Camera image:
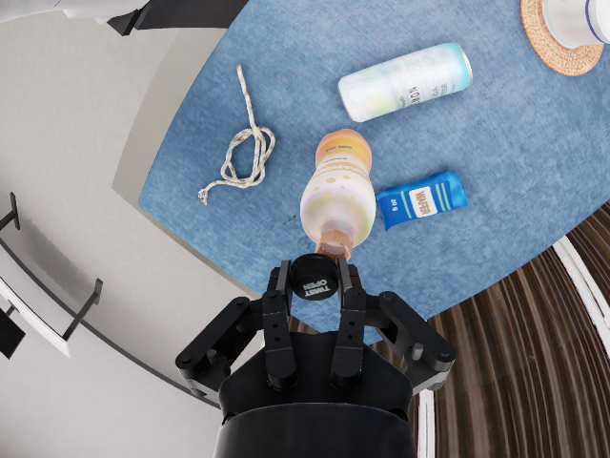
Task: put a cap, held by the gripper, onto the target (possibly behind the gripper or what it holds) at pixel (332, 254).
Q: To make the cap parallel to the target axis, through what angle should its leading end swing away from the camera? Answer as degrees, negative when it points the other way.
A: 4
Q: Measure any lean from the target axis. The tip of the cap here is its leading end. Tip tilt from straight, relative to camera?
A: 4° toward the camera.
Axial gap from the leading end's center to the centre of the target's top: 19.1 mm
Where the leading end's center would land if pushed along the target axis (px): [317, 251]
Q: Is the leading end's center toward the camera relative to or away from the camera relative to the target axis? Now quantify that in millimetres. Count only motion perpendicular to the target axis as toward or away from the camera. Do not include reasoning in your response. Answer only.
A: Toward, 0.8 mm
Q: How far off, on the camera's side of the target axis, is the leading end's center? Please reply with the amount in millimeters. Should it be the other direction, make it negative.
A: 0.8
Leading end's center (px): [314, 269]
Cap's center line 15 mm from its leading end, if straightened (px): [310, 284]
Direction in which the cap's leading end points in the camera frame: [0.00, -0.67, 0.74]
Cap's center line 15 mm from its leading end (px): [314, 286]
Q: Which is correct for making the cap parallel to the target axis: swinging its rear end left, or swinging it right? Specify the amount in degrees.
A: Left, 11 degrees
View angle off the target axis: 42 degrees
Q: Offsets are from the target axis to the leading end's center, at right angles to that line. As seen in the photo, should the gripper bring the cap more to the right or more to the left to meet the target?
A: It should bring it more to the right.
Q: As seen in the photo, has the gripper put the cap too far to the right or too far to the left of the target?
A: It has put it too far to the left.
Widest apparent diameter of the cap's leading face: 47 px
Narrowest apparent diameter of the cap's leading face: 30 px
